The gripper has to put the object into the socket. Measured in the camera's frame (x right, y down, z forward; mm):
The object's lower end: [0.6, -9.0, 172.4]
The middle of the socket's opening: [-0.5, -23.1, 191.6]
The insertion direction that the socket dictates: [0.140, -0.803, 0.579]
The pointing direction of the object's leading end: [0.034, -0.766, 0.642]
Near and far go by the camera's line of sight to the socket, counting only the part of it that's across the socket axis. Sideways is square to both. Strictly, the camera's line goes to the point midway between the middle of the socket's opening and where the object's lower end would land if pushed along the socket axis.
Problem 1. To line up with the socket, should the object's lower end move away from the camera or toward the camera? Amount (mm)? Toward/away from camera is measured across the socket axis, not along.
Away, 7.8 mm
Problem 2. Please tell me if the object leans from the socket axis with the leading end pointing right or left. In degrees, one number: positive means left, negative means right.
+6
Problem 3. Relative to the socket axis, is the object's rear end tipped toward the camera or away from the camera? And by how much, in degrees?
Toward, 5°
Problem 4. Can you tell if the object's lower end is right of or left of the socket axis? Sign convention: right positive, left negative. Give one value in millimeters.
+3.4
